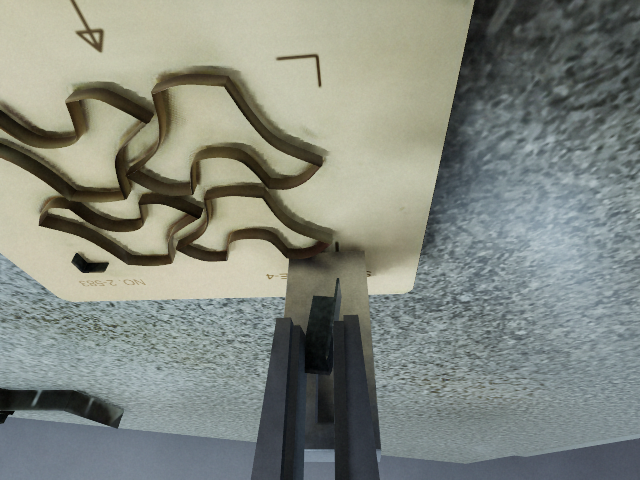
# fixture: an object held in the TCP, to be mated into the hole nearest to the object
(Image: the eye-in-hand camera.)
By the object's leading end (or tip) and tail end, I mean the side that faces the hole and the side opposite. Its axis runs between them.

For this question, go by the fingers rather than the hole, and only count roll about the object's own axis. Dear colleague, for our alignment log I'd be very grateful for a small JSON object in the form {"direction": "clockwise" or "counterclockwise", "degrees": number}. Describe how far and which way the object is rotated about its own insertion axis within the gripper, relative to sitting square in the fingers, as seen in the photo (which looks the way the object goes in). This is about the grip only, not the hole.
{"direction": "clockwise", "degrees": 7.9}
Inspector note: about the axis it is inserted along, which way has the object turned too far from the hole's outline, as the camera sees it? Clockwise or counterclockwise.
clockwise
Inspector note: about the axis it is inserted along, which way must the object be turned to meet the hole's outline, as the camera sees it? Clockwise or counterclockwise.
counterclockwise
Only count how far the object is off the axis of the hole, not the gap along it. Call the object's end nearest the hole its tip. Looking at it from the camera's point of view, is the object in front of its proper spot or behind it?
behind
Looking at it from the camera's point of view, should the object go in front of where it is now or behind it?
front
